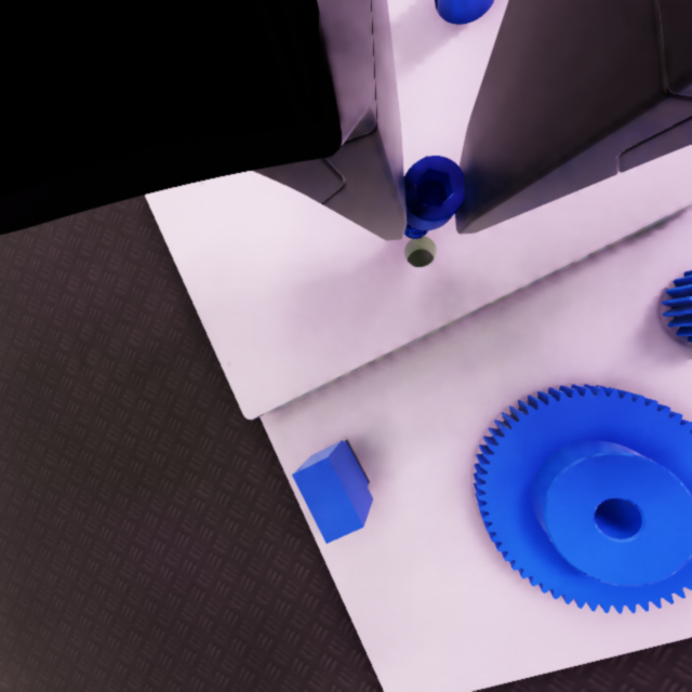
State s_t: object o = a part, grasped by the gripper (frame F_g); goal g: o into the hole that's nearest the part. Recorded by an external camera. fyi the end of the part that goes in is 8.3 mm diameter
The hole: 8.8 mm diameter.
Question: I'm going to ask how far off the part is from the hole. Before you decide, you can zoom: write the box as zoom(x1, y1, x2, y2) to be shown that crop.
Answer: zoom(340, 160, 490, 310)
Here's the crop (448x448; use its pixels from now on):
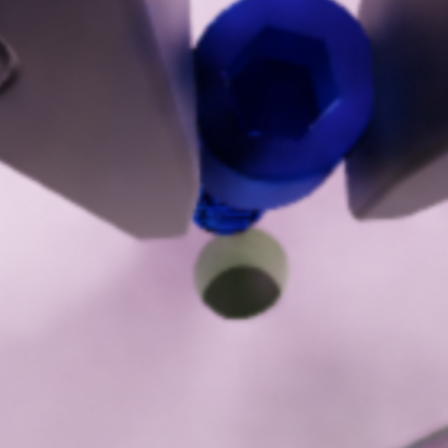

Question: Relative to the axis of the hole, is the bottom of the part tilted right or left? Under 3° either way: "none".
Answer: Left

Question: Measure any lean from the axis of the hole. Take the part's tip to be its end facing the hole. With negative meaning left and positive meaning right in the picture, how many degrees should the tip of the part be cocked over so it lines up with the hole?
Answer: 9°

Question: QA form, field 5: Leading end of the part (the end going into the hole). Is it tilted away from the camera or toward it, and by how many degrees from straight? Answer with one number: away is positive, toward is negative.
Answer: 5°

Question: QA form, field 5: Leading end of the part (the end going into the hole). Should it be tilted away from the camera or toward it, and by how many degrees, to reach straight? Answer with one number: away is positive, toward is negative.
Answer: -5°

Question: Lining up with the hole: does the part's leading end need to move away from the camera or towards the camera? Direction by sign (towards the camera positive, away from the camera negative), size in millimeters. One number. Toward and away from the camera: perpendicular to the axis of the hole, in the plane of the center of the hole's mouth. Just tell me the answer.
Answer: +6.8

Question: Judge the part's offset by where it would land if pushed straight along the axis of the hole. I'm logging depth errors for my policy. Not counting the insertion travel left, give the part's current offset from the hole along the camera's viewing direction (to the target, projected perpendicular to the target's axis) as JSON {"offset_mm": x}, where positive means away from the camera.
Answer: {"offset_mm": 6.8}

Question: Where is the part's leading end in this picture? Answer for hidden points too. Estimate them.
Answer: (226, 192)

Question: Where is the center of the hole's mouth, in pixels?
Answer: (241, 273)

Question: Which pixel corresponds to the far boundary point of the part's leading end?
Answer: (224, 146)

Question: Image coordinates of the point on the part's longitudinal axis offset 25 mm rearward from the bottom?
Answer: (278, 96)

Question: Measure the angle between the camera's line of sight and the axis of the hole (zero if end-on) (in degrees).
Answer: 15°

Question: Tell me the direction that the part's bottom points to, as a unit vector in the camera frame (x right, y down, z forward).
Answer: [0.06, -0.09, 0.99]

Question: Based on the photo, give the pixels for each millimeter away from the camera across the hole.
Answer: 10.1

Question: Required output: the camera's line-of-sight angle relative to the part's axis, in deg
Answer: 16°

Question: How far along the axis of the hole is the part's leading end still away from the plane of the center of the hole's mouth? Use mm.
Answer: Hard to tell from nearly end-on: about 0 to 12 mm. A side view would help.

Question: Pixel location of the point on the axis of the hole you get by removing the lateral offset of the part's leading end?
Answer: (240, 261)

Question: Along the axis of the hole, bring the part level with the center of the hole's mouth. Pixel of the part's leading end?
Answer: (226, 206)
